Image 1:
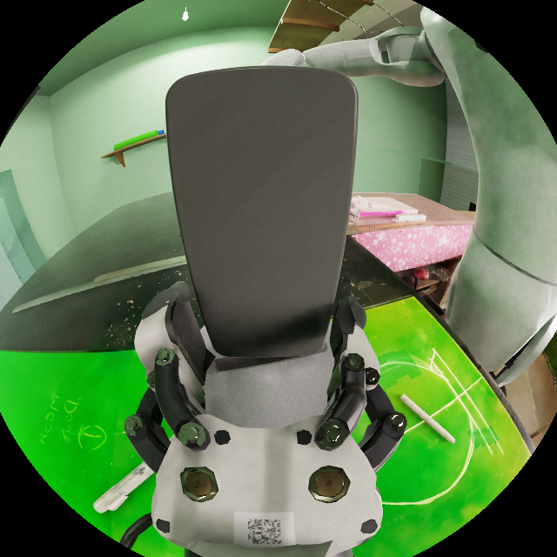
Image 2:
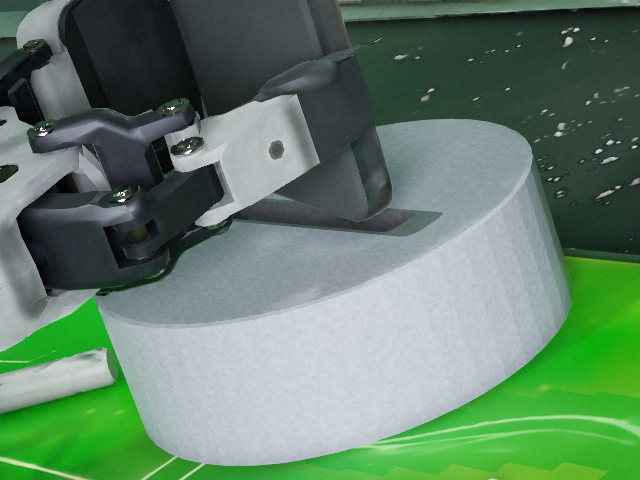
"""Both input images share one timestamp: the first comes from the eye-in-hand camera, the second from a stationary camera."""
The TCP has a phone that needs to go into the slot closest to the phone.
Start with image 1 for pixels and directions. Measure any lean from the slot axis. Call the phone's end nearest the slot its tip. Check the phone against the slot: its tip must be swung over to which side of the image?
Right
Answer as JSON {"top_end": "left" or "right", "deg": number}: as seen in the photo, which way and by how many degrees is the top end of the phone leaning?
{"top_end": "right", "deg": 3.4}
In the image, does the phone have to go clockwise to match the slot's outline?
No.
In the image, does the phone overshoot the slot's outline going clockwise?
Yes.
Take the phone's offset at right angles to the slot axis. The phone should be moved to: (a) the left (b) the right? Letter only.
a
